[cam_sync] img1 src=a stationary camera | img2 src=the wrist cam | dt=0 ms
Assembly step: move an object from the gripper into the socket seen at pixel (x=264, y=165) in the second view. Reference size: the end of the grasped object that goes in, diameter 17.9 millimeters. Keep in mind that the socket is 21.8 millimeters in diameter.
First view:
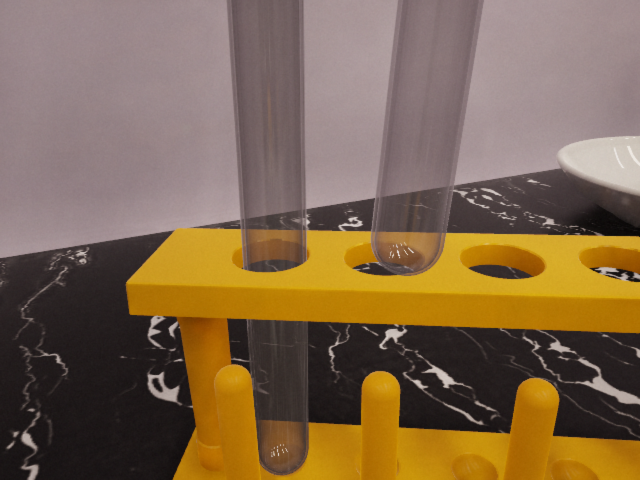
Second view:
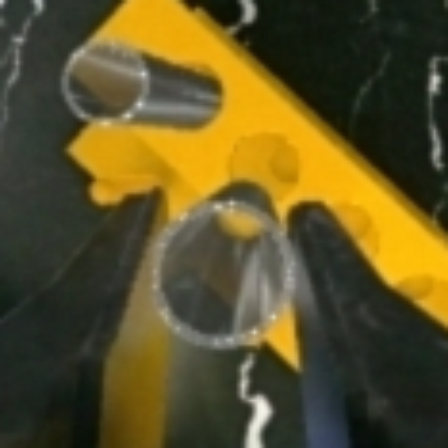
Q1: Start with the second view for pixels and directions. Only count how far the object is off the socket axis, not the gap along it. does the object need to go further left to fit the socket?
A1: no

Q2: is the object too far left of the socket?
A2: yes

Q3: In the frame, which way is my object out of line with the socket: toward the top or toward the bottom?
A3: bottom

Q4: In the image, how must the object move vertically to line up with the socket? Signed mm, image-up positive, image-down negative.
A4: +13 mm

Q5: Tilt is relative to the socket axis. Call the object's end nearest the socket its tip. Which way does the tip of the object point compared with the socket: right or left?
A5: Left

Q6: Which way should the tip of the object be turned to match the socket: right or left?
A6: Right
